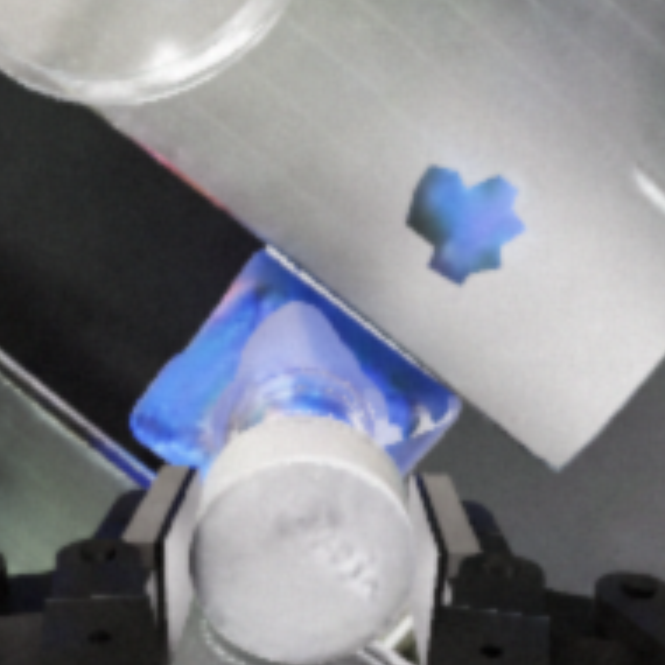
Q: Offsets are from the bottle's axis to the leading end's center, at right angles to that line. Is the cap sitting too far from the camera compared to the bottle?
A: No
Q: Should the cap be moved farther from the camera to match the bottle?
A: Yes
